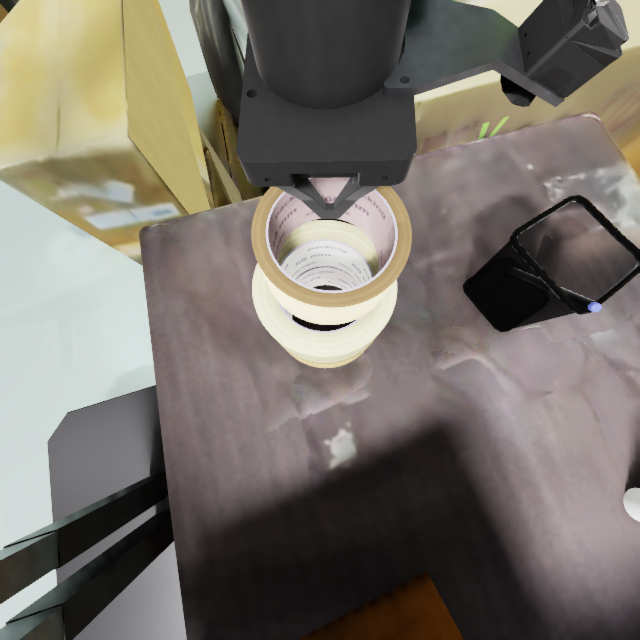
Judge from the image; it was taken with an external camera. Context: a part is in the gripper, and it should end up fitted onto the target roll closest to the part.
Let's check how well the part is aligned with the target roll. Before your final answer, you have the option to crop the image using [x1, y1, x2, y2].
[200, 190, 480, 470]
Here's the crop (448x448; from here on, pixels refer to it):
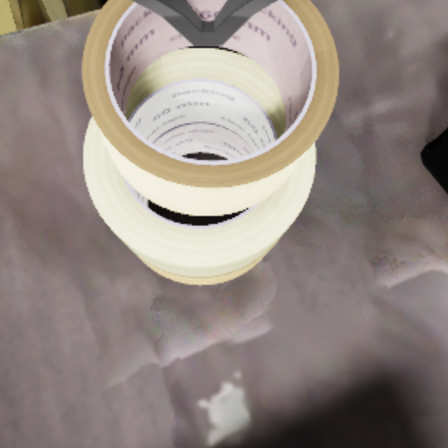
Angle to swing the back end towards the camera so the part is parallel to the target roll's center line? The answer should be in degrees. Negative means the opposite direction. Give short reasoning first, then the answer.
If it were straight, the part would be seen about 25° from end-on
It's seen about 25° from end-on
Its back end leans 25 - 25 = 0°
Final answer: 0
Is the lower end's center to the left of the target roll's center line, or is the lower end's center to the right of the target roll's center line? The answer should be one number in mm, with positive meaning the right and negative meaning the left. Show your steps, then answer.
Lower end at (205, 116), target roll at (198, 150)
Gap along the axis ≈ 7.7 mm
Pushed straight on, it lands at (205, 123)
Its miss has a component of 7.4 px to the right
Scale that way ≈ 2.06 px/mm
Offset = 7.4 / 2.06 = 3.6 mm
Final answer: 3.6
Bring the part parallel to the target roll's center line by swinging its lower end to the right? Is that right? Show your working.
Lower end at (205, 116)
30 mm back along its center line: (208, 85)
If it were straight, that would be at (205, 84)
The difference has a component of 3.1 px to the right
At about 2.45 px/mm, that's 3.1 / 2.45 = 1.3 mm
Its back end leans asin(1.3 / 30) = 2° that way, so its lower end points to the left
Final answer: Yes
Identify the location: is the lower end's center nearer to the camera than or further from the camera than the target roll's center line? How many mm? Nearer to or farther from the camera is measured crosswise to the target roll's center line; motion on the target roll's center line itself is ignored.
Further, 13.9 mm
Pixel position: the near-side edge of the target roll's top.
(200, 267)
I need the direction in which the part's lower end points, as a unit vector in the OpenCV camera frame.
[-0.01, 0.23, 0.97]
